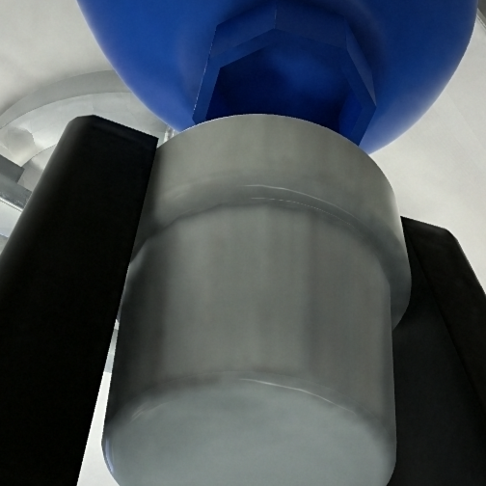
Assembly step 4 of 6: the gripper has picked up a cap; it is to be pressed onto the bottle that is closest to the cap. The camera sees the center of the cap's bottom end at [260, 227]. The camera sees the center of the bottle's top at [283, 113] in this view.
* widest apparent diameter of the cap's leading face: 275 px
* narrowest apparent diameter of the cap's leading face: 208 px
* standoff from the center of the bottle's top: 16 mm
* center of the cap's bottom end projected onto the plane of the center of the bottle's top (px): [267, 129]
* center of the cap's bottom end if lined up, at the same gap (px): [279, 210]
